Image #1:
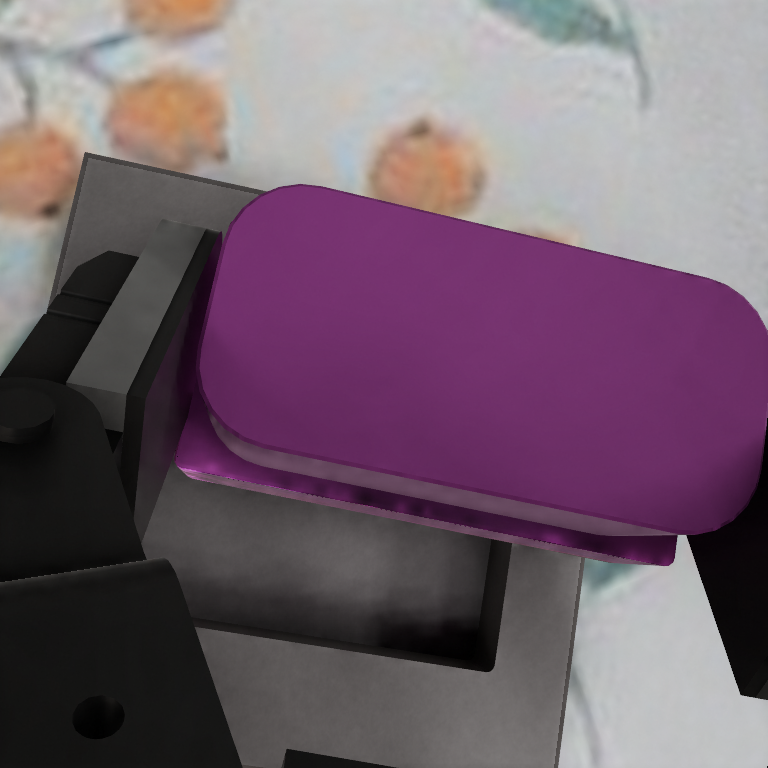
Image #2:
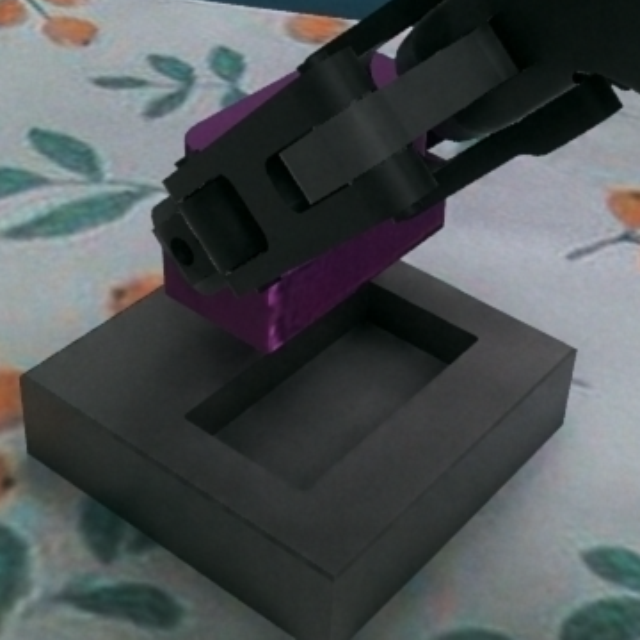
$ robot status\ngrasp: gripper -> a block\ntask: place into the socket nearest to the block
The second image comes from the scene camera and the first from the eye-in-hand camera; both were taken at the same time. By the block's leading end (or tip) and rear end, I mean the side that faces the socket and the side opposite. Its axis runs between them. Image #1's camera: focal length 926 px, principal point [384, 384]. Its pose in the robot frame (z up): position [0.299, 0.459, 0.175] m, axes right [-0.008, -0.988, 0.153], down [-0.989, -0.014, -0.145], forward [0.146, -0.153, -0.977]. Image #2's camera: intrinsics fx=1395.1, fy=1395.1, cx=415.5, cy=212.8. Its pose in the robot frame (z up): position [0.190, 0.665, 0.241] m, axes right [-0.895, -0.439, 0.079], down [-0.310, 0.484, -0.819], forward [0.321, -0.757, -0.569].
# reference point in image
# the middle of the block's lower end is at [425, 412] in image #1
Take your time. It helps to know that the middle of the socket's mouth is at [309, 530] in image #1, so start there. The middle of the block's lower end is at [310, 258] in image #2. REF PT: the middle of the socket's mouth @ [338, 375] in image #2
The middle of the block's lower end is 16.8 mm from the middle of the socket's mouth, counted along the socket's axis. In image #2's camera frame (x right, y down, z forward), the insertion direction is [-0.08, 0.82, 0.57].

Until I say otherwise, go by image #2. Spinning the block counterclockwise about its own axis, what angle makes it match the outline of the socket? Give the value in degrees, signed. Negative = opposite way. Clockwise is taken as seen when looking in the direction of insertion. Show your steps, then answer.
Across its leading end, its midline runs from [259, 231] to [362, 286]
Matched to the socket, that would run from [258, 232] to [363, 285]
So it's rolled about 2° clockwise
So: 2
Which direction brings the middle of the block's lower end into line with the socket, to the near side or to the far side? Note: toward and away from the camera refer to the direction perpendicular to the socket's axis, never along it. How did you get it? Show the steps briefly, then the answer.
Leading end at [310, 258], socket at [338, 375]
Gap along the axis ≈ 16.8 mm
Pushed straight in, it lands at [307, 314]
Its miss has a component of 60.0 px to the far side
Scale that way ≈ 2.76 px/mm
Offset = 60.0 / 2.76 = 21.7 mm
So: Near side
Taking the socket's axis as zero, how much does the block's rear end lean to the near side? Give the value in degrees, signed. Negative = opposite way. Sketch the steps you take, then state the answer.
Leading end at [310, 258]
10 mm back along its center line: [310, 224]
If it were straight, that would be at [311, 223]
The difference has a component of 0.1 px to the near side
At about 2.51 px/mm, that's 0.1 / 2.51 = 0.0 mm
Its rear end leans asin(0.0 / 10) = 0° that way
So: 0
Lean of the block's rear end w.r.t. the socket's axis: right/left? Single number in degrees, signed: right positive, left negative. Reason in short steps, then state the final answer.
Leading end at [310, 258]
10 mm back along its center line: [310, 224]
If it were straight, that would be at [311, 223]
The difference has a component of 1.1 px left
At about 4.34 px/mm, that's 1.1 / 4.34 = 0.3 mm
Its rear end leans asin(0.3 / 10) = 2° that way, so its leading end points right
So: -2
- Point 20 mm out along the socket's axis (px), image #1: [320, 532]
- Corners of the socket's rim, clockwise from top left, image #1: [122, 385], [523, 460], [493, 673], [73, 607]
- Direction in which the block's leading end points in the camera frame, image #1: [-0.14, 0.17, 0.98]
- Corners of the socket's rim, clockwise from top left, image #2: [181, 416], [367, 279], [480, 338], [302, 492]
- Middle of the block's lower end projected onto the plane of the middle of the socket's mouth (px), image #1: [405, 424]
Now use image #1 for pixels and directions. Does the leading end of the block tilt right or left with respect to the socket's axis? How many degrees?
1° right
